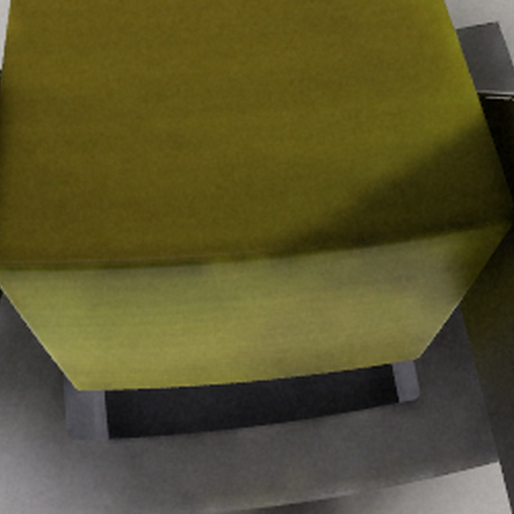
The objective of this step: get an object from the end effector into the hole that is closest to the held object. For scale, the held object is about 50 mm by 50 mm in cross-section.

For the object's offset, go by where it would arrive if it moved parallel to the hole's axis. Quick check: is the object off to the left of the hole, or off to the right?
It's off to the right.

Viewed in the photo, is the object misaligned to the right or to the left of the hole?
Right

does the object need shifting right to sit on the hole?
no

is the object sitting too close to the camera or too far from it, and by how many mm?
too far from the camera, 2 mm

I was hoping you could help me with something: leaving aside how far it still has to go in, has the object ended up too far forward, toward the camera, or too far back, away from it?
back

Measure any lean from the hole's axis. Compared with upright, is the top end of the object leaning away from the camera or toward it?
away

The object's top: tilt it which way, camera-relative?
Toward the camera.

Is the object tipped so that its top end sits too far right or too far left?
right
